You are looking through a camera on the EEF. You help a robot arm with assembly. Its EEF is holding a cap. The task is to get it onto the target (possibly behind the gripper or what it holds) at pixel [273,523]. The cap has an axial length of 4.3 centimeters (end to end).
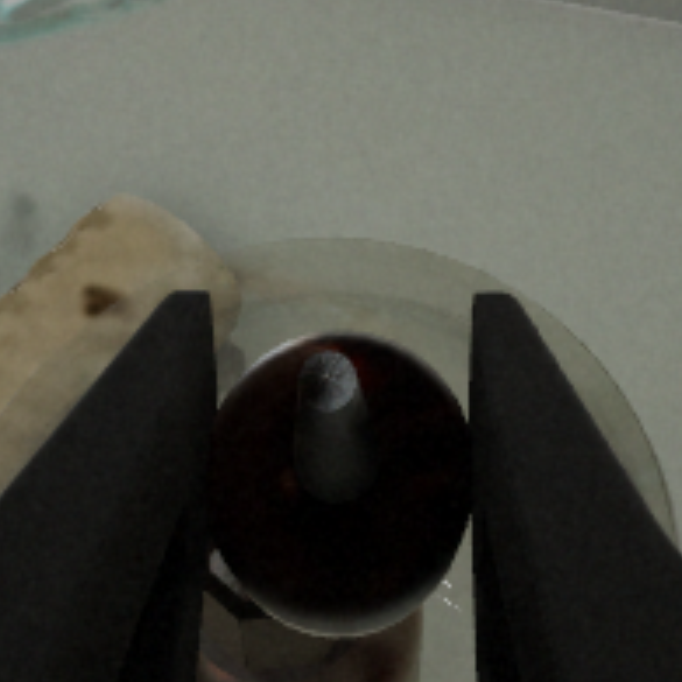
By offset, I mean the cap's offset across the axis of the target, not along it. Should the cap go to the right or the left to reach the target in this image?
The left
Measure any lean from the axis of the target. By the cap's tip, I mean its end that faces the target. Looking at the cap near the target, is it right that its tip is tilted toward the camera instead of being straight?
No
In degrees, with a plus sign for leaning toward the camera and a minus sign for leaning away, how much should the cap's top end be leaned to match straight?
-17°
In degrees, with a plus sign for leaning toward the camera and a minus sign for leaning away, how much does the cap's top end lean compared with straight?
+17°
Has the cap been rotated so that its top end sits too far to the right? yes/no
no
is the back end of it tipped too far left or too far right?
left
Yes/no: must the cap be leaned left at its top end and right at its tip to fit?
no
